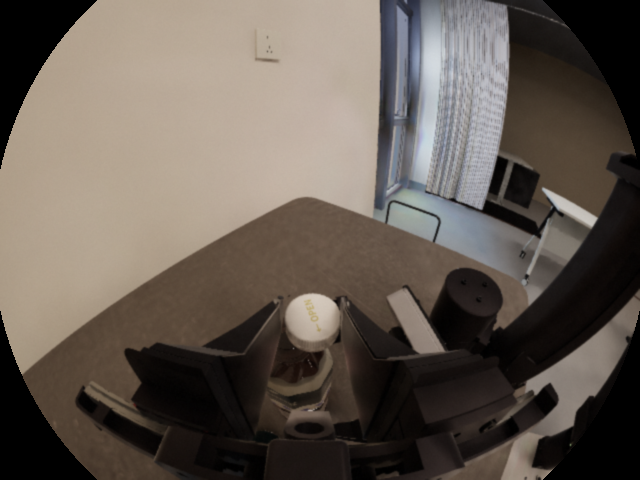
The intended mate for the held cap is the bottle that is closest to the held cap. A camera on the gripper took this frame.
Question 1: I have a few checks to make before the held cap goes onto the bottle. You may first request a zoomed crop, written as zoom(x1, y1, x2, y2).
zoom(230, 260, 410, 440)
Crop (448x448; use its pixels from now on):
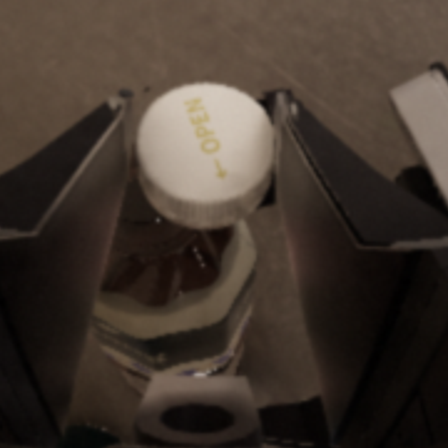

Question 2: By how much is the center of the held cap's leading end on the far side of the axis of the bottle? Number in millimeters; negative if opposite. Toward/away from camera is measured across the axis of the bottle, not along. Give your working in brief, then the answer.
Bottom at [205, 170], bottle at [142, 180]
Gap along the axis ≈ 11.1 mm
Pushed straight on, it lands at [205, 193]
Its miss has a component of 19.5 px nearer to the camera
Scale that way ≈ 3.4 px/mm
Offset = 19.5 / 3.4 = 5.7 mm
Answer: -5.7

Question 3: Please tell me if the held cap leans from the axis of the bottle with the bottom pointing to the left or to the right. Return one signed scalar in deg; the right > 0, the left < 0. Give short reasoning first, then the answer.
Bottom at [205, 170]
10 mm back along its center line: [205, 149]
If it were straight, that would be at [204, 146]
The difference has a component of 0.2 px to the right
At about 4.64 px/mm, that's 0.2 / 4.64 = 0.0 mm
Its rear end leans asin(0.0 / 10) = 0° that way
Answer: 0
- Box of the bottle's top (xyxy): [93, 141, 190, 222]
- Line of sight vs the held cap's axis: 26 degrees
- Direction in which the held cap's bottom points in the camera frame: [-0.03, 0.75, 0.66]
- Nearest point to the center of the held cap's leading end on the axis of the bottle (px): [137, 156]
